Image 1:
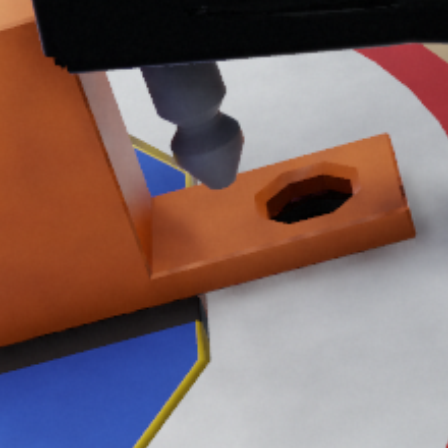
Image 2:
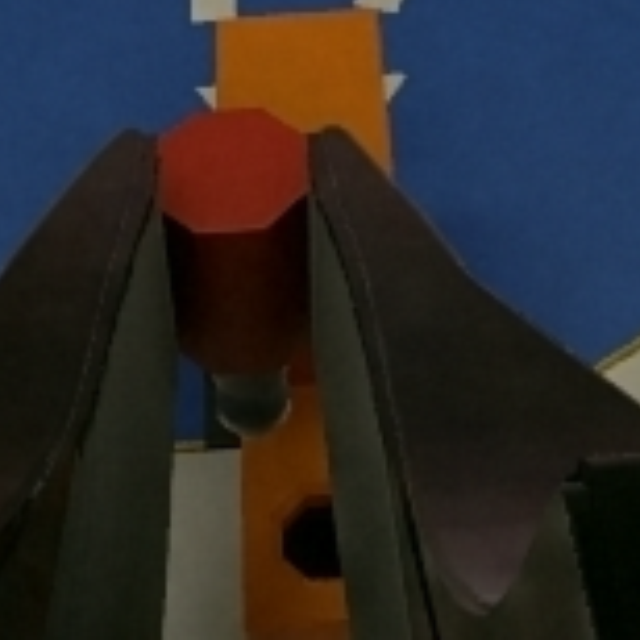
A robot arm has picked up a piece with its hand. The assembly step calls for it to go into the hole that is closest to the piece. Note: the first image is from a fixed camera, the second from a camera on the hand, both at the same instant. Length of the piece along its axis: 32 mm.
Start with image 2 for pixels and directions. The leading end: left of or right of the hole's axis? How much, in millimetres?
left, 5.0 mm
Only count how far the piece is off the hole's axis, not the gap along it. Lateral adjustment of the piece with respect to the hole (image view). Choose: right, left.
Right
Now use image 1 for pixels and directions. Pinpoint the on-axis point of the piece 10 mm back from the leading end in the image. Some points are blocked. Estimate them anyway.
(184, 81)
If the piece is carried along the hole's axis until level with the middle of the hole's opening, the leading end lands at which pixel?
(242, 241)
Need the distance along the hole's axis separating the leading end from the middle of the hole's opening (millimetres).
5.8 mm
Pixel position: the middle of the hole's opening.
(307, 193)
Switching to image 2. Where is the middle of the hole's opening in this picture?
(326, 531)
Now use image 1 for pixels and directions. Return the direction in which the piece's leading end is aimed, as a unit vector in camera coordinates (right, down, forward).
[0.36, 0.85, 0.39]
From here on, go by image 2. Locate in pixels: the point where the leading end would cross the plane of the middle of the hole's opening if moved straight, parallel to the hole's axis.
(260, 470)
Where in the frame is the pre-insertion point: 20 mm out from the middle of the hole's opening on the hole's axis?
(317, 384)
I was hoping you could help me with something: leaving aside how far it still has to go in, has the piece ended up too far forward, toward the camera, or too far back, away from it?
back
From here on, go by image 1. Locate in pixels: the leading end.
(222, 184)
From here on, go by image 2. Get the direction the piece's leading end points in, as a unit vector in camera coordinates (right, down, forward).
[0.04, 0.79, 0.61]
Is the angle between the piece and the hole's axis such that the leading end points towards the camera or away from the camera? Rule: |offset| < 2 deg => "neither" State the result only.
neither
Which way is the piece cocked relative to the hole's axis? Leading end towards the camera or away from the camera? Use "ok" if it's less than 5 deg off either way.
ok
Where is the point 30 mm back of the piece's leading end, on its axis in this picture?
(230, 180)
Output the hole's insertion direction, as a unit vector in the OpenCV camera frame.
[0.03, 0.78, 0.63]
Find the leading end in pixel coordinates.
(256, 429)
